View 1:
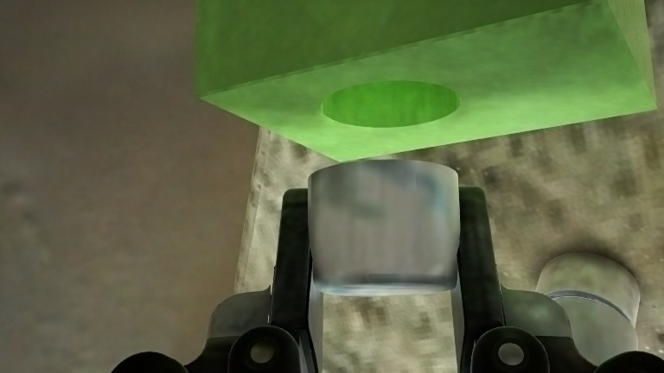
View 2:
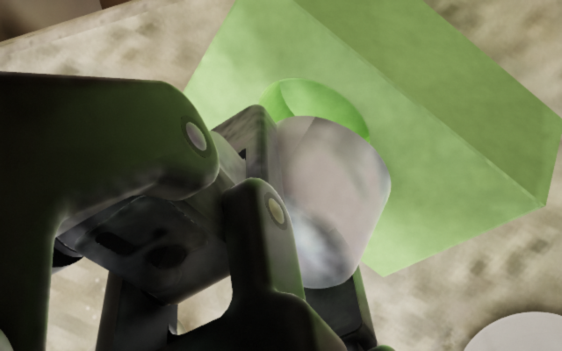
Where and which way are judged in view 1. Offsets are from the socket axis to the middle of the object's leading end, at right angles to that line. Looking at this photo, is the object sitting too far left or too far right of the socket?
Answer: It's sitting too far left.
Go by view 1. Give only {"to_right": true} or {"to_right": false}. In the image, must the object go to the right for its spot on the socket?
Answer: {"to_right": true}
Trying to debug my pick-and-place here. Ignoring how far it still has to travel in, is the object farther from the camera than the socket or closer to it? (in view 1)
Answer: Closer
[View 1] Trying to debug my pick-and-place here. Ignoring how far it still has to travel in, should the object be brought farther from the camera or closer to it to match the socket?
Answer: Farther
